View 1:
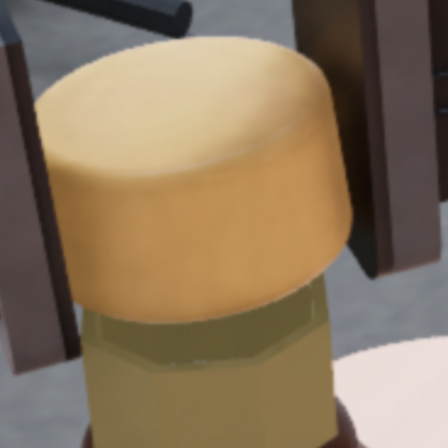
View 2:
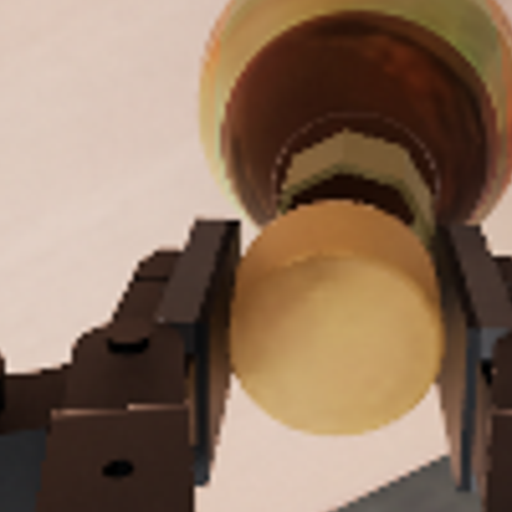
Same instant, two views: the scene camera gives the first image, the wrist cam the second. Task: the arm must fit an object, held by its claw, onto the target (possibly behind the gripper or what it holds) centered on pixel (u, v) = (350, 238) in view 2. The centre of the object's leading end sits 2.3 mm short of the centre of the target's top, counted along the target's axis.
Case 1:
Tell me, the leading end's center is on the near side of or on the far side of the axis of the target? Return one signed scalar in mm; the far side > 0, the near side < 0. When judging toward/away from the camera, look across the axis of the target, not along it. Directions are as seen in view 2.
7.7
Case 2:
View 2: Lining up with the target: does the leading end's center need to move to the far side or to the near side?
near side
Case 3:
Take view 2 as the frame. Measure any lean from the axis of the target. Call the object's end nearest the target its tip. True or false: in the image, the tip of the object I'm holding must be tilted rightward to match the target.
True
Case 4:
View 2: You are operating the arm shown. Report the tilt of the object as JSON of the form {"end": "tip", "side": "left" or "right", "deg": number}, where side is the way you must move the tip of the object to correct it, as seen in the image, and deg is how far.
{"end": "tip", "side": "right", "deg": 4}
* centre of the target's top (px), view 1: [203, 304]
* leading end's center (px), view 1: [199, 245]
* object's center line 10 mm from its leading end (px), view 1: [184, 157]
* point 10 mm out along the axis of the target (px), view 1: [194, 213]
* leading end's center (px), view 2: [335, 289]
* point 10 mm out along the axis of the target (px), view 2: [347, 271]
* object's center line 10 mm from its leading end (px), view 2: [336, 325]
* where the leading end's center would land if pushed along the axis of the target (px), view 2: [336, 281]
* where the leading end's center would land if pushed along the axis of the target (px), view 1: [201, 264]
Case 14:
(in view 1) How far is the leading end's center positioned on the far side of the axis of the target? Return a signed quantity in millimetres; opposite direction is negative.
7.8
